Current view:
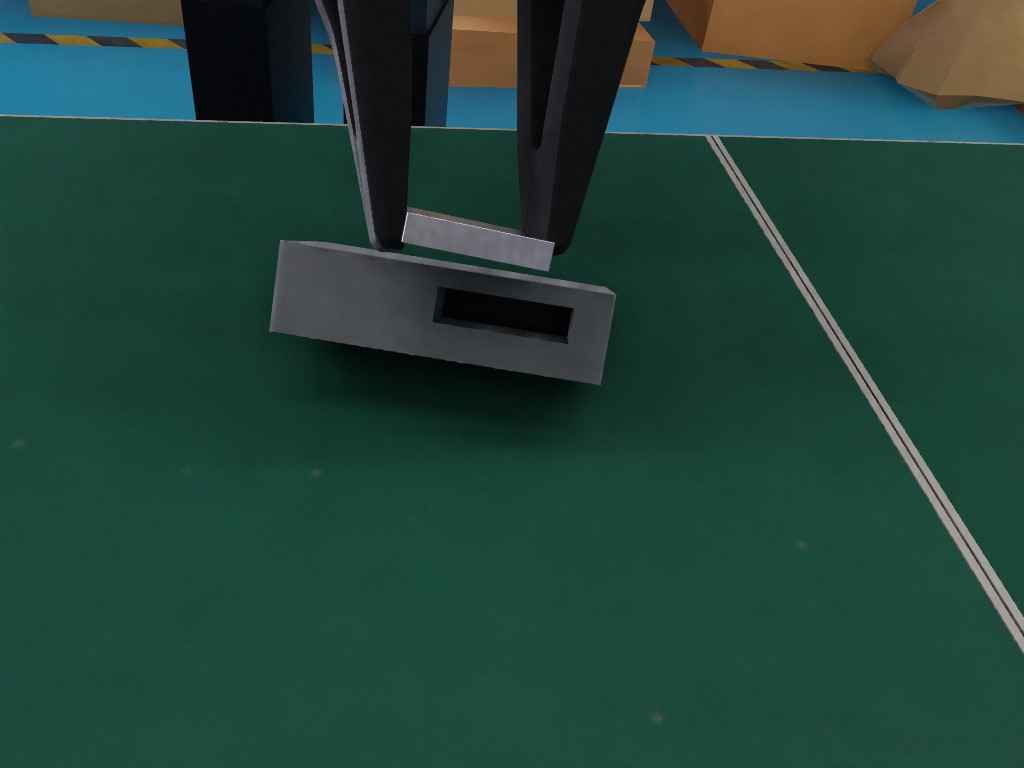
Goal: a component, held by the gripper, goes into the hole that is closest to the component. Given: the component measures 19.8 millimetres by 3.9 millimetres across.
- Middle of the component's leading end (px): (456, 230)
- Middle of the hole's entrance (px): (503, 315)
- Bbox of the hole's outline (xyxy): [432, 286, 574, 344]
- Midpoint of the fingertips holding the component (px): (467, 252)
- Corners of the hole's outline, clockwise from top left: (437, 286), (574, 308), (568, 344), (432, 322)
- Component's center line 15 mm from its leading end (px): (473, 239)
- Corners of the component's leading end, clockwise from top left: (393, 203), (523, 230), (517, 256), (388, 230)
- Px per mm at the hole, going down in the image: 6.4
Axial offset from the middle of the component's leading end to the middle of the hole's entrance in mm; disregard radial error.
Unclear from nearly end-on: about 0 to 16 mm. A look from the side would settle it.
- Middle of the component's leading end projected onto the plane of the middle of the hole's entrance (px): (460, 231)
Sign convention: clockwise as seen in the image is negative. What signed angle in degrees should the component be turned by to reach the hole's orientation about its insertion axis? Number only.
3.0
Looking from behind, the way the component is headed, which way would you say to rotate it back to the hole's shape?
Counterclockwise.
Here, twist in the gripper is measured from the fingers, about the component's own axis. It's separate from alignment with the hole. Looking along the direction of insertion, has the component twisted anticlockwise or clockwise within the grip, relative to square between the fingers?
clockwise
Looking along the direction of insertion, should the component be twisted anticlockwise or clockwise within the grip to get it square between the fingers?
anticlockwise
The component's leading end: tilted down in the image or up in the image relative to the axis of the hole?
Up
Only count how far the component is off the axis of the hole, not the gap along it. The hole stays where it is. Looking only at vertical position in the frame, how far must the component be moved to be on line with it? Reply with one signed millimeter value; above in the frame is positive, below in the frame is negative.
-13 mm
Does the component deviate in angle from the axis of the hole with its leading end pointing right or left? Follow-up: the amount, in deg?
Left, 14.2°
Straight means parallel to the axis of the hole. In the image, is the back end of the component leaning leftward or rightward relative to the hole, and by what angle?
Rightward, 14.2°
